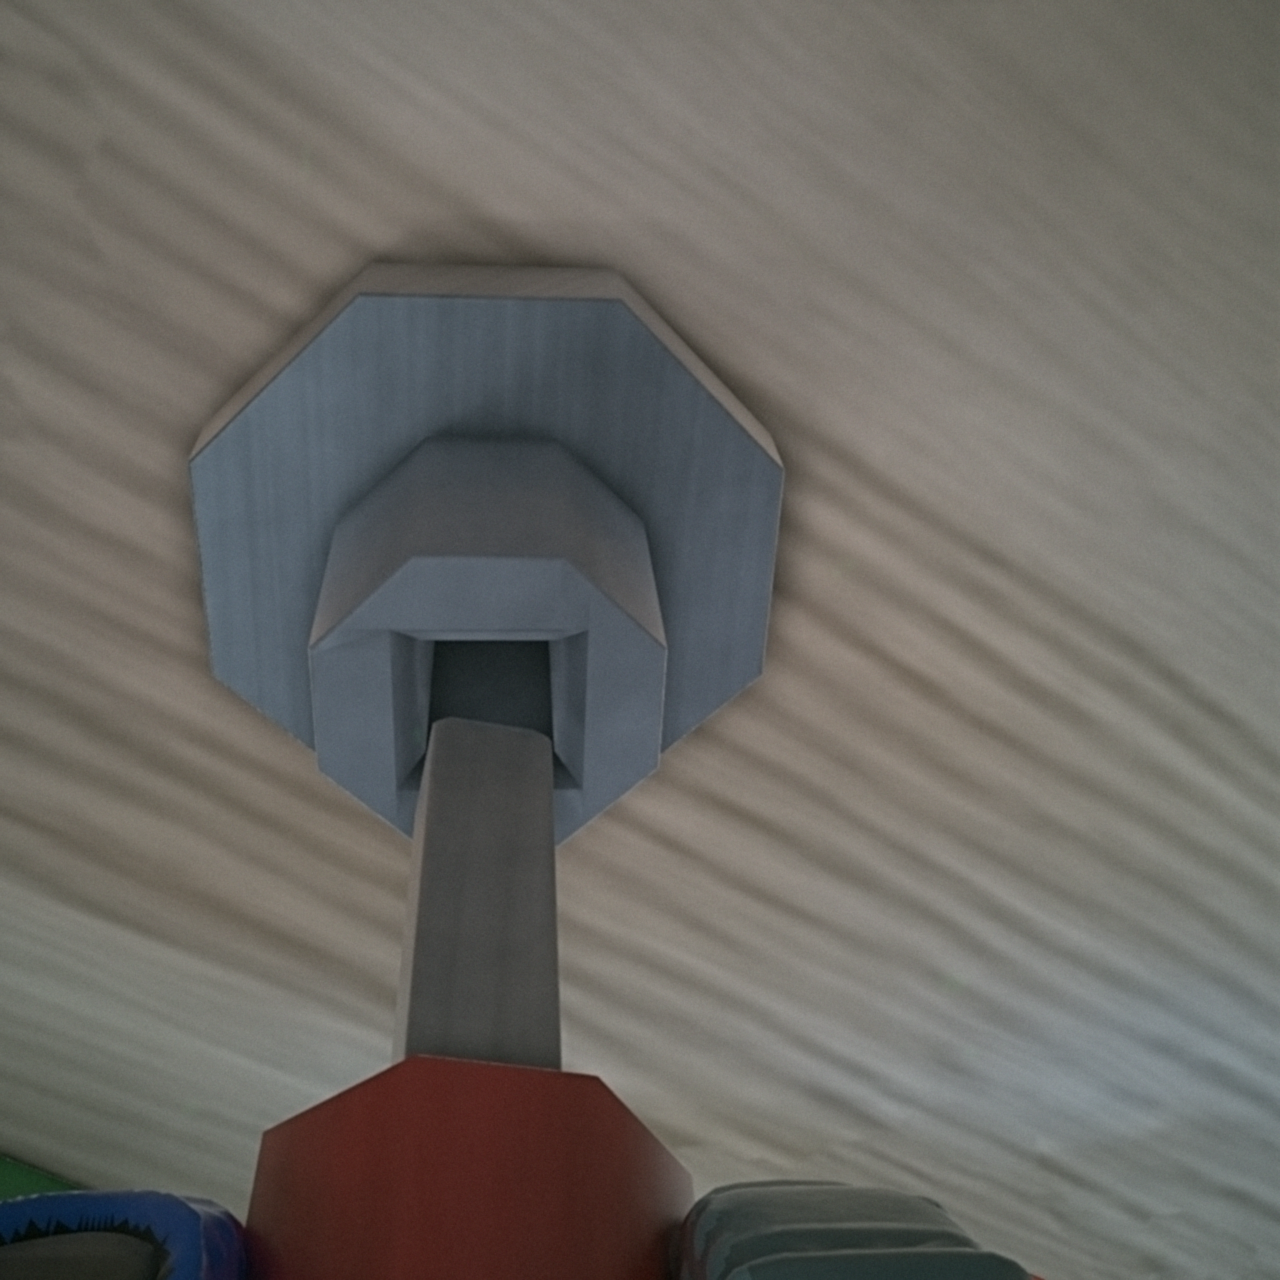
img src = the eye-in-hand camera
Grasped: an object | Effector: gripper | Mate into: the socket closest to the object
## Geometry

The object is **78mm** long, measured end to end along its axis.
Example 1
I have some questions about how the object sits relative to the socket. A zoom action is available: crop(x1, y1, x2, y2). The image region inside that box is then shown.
crop(210, 480, 790, 1060)
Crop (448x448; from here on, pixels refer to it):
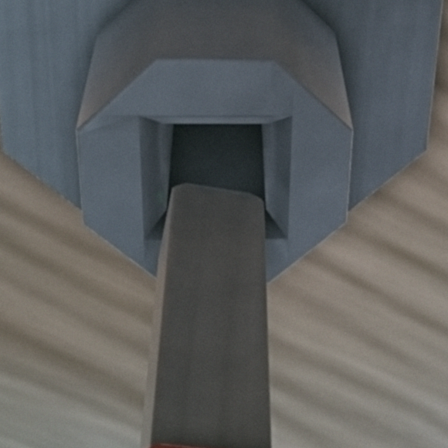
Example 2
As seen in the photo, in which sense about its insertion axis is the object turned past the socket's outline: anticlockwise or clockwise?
clockwise
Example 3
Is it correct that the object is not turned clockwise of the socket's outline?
No
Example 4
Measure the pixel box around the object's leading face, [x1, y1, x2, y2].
[162, 174, 261, 253]
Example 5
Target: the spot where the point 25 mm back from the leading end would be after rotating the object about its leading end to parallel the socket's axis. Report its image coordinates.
x=206, y=433
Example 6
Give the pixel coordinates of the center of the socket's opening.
x=216, y=179
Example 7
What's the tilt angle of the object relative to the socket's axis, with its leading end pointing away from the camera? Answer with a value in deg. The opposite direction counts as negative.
-1
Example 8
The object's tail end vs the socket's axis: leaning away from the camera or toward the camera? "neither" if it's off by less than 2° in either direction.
neither
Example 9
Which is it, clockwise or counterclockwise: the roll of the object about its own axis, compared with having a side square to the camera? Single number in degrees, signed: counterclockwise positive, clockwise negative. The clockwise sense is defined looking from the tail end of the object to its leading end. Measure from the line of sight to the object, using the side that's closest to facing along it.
-9
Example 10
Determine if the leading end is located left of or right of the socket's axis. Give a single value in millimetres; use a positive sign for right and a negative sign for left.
-0.4
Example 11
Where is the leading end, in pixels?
x=211, y=214
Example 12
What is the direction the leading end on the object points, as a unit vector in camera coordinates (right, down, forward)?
[-0.07, -0.52, 0.85]
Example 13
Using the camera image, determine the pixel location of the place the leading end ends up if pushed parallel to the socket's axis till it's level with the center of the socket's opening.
x=212, y=181
